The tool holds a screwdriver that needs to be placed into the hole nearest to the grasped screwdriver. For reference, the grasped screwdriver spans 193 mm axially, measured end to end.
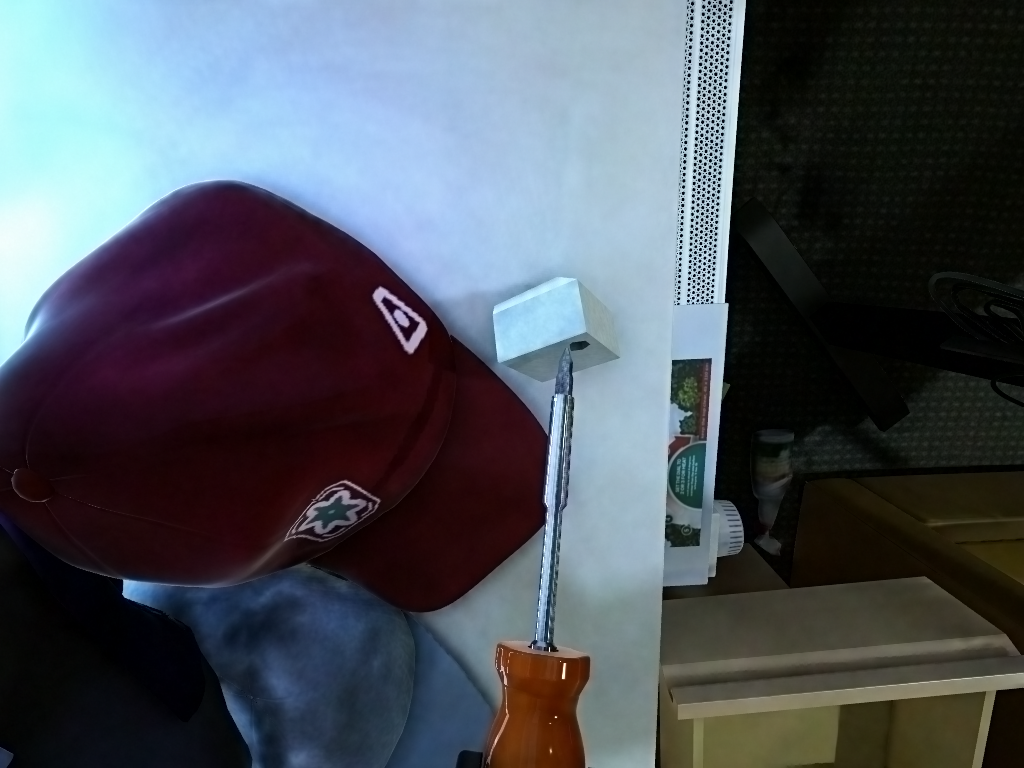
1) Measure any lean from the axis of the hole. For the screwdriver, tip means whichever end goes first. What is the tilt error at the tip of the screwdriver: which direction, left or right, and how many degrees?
Right, 12°

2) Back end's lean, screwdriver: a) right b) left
b

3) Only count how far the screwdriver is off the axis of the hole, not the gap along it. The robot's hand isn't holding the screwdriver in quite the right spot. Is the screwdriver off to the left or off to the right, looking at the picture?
It's off to the left.

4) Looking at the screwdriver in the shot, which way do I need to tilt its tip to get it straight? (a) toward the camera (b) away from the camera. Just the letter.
a

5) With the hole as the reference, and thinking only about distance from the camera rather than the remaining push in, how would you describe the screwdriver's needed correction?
Further from the camera

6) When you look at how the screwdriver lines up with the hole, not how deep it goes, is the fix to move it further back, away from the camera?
Yes
